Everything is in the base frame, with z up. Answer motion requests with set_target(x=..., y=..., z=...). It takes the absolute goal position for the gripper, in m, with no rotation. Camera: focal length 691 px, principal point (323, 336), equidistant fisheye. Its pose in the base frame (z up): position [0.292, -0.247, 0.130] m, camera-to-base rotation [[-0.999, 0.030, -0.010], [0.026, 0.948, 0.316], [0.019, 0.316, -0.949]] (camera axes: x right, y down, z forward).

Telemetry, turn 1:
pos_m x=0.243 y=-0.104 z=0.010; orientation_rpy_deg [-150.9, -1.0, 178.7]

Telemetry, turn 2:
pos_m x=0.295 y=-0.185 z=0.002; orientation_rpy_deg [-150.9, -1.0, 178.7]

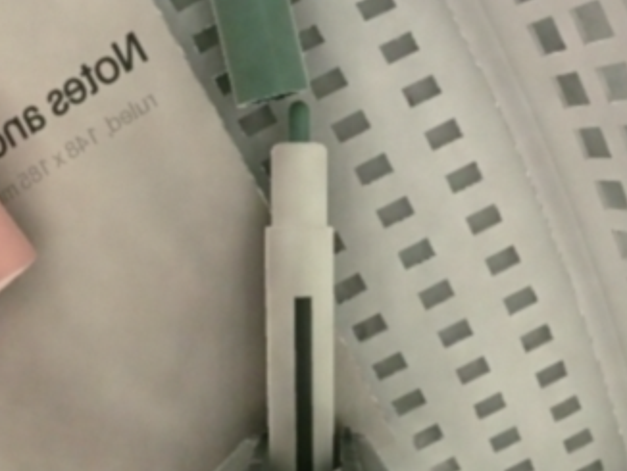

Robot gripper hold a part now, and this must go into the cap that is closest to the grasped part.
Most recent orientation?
[-150.9, -1.0, 178.7]
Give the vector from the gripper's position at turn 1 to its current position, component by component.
x=0.052 y=-0.081 z=-0.008
